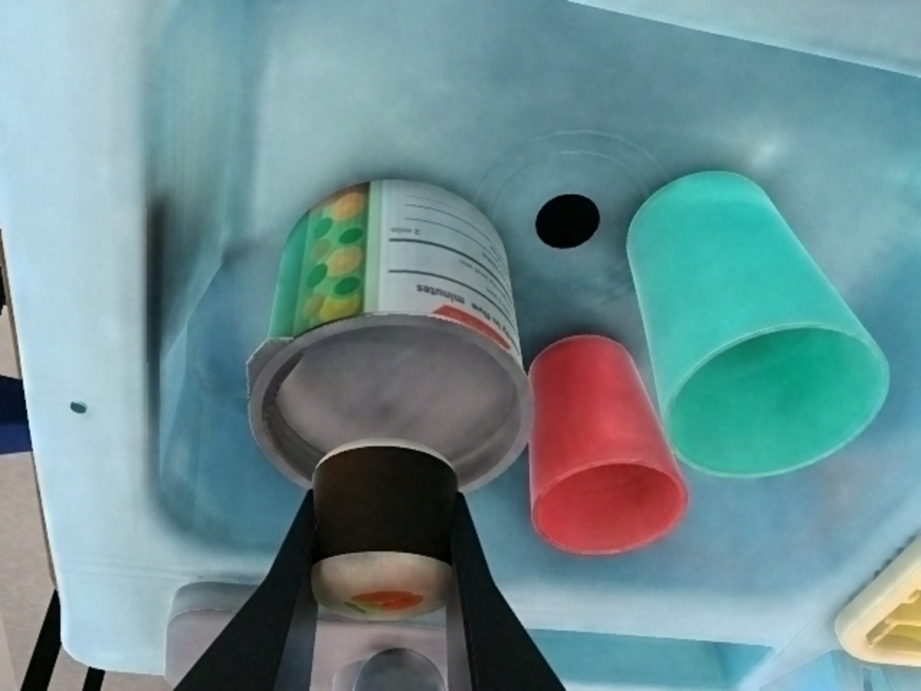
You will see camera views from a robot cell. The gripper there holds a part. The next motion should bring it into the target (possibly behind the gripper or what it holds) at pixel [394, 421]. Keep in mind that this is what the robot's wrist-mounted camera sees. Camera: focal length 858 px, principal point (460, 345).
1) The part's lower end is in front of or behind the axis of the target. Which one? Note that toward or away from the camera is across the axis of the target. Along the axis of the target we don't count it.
Behind
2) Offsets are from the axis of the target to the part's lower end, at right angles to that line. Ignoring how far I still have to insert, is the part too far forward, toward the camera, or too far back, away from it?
It's too far back.
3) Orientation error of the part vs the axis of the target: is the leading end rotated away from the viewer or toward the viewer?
Toward
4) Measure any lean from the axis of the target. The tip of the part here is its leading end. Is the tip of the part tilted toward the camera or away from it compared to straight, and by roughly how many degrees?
Toward the camera, 15°
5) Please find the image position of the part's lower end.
(386, 463)
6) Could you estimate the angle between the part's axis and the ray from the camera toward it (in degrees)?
65°
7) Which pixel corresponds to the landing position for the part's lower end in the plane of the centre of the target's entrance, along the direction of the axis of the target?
(386, 434)
